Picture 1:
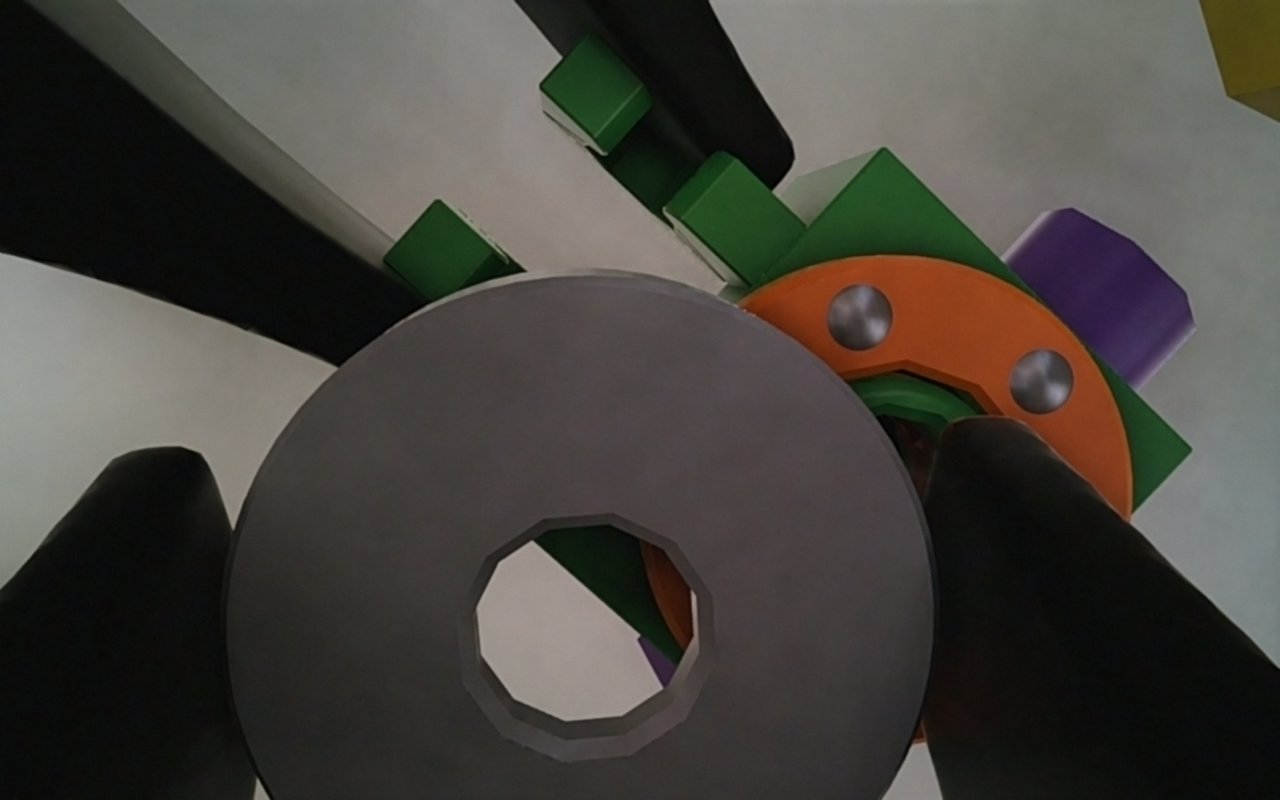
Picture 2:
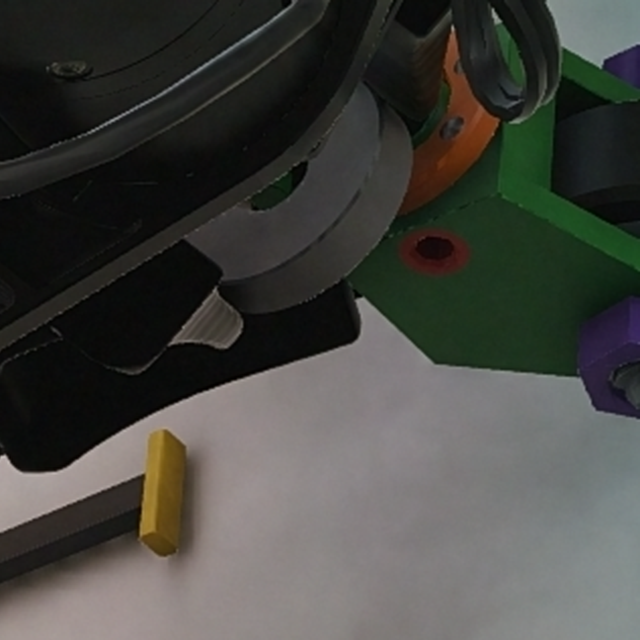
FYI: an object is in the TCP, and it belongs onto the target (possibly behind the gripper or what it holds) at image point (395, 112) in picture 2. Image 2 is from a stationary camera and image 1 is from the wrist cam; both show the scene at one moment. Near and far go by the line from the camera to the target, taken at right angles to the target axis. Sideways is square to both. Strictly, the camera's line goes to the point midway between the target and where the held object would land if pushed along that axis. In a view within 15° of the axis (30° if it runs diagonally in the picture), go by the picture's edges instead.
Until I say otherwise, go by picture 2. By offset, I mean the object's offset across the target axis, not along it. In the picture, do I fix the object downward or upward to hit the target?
Fix it upward in the picture.
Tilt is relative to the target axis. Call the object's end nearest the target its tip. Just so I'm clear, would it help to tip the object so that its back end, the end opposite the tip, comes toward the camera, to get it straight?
No
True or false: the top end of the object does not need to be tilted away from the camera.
False
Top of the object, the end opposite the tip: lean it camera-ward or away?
Away
